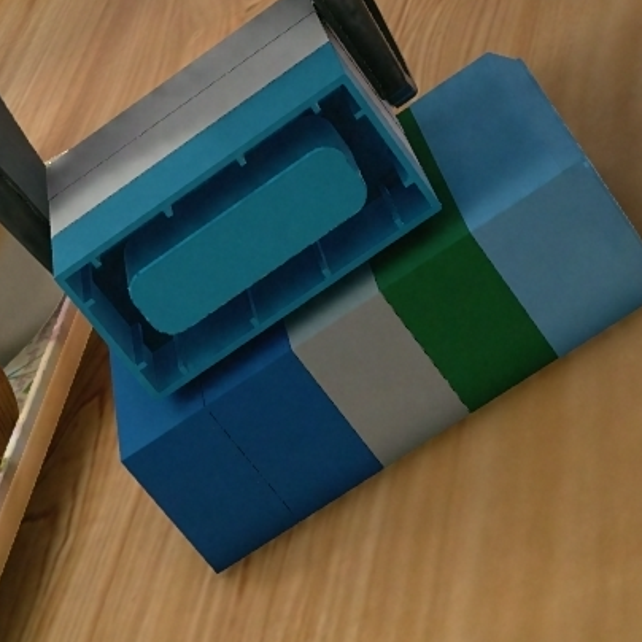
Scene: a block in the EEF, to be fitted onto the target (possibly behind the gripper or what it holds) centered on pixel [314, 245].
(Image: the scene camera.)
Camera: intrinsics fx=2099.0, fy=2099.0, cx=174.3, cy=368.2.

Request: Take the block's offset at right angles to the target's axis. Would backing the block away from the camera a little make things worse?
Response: Yes

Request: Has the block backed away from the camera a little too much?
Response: Yes

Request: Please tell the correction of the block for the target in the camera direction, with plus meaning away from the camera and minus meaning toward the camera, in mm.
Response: -4.4 mm

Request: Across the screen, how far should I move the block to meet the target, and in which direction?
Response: 5.7 mm to the right

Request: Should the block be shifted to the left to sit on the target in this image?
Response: No
